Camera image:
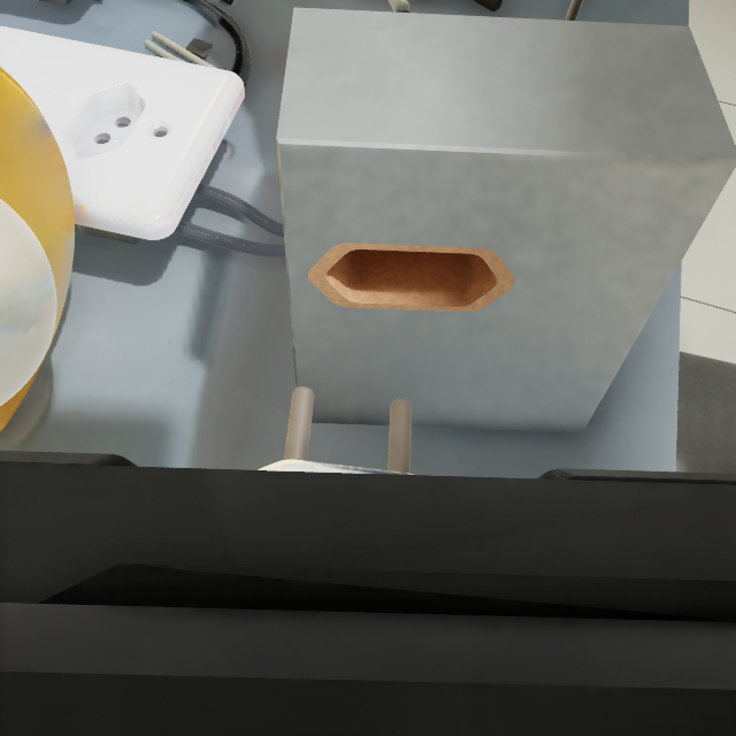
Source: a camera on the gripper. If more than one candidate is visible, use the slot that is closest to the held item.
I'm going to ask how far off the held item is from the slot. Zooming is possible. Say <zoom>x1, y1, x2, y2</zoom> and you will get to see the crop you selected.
<zoom>110, 130, 540, 560</zoom>
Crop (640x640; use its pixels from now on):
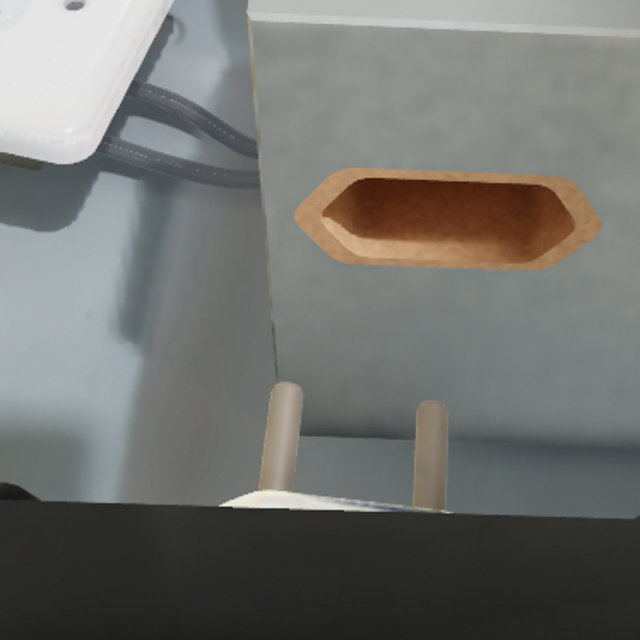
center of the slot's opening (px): (448,222)
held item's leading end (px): (360,395)
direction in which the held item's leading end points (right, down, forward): [0.05, -0.83, 0.55]
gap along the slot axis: 31.2 mm
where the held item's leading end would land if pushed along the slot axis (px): (367,219)
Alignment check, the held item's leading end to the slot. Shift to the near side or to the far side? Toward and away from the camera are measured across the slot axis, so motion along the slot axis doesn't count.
far side
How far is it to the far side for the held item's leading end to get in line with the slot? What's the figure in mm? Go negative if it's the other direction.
0.6
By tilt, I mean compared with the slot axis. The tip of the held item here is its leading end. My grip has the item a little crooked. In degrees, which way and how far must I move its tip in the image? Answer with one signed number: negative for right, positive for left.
1.9°
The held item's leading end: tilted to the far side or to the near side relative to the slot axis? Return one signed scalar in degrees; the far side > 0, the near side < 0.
-0.3
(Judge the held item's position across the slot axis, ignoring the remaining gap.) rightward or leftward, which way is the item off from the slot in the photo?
leftward
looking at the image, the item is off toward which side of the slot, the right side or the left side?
the left side
